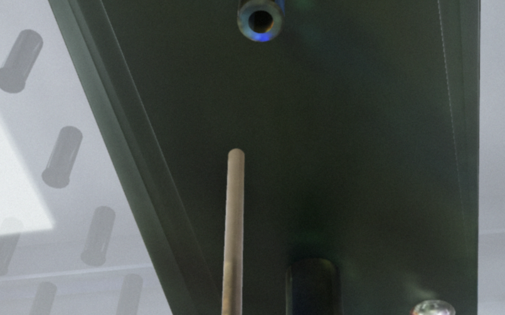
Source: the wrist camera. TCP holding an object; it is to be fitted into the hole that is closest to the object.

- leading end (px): (236, 153)
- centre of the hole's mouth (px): (260, 21)
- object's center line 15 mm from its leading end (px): (233, 246)
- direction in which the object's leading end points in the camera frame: [0.05, -0.69, 0.73]
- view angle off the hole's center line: 28.7°
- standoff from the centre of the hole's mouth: 23.7 mm
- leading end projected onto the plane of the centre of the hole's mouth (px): (244, 53)
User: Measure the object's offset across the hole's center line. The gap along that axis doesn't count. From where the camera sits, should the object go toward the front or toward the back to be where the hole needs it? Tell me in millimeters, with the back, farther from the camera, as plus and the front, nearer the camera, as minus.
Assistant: -5.3 mm
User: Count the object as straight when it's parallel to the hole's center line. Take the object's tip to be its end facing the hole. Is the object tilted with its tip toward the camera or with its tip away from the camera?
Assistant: It's tilted 3.1° with its tip toward the camera.
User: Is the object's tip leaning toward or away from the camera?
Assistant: It's leaning toward the camera.
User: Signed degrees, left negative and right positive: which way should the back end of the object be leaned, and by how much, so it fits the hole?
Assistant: -1.8°
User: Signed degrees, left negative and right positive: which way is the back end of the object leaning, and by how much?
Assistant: +1.8°
